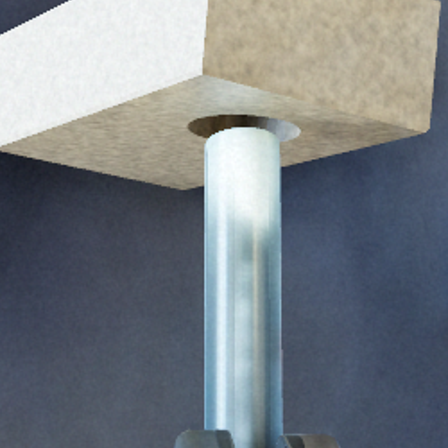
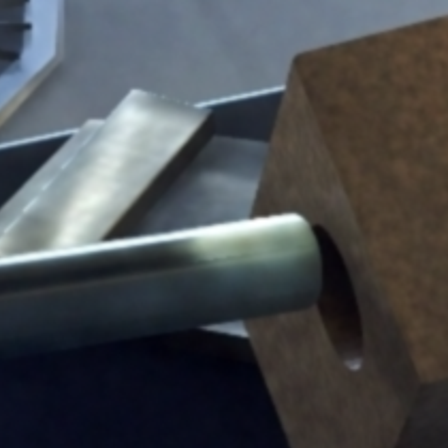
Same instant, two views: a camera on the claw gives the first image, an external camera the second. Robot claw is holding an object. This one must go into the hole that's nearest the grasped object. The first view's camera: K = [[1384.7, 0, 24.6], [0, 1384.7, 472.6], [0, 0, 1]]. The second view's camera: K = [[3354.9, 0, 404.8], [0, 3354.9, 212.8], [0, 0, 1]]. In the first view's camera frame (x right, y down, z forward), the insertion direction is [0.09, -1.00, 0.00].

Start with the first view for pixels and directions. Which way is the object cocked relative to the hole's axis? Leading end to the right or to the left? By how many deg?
Left, 4.8°

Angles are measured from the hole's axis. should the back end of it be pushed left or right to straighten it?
left

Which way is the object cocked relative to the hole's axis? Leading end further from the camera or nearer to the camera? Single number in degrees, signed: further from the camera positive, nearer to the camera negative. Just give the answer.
10.3

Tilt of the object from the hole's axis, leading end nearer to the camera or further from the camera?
Further

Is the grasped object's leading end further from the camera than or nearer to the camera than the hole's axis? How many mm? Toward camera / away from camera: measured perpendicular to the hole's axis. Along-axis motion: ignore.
Nearer, 5.3 mm

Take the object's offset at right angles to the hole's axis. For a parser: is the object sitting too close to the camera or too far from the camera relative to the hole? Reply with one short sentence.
It is too close to the camera.
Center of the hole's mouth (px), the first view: [243, 129]
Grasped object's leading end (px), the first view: [242, 141]
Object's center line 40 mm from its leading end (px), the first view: [243, 429]
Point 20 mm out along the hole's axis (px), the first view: [230, 272]
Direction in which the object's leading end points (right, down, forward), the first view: [0.03, -0.98, 0.19]
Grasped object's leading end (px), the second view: [303, 261]
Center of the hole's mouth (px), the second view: [334, 297]
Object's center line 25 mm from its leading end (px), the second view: [76, 296]
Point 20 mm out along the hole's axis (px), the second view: [152, 348]
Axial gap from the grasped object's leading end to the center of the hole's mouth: 3.0 mm
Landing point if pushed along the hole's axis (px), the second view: [330, 253]
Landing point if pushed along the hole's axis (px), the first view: [244, 119]

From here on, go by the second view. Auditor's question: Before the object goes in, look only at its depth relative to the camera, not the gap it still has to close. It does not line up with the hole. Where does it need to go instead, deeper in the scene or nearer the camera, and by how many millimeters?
Deeper in the scene, 2.8 mm

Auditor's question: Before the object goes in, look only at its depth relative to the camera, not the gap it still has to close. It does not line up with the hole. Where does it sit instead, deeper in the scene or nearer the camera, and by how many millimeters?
Nearer the camera, 2.8 mm

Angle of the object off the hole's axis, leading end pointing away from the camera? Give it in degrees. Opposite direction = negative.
9.6

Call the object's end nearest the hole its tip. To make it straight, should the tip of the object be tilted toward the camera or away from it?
The tip should be tilted 9.6° toward the camera.
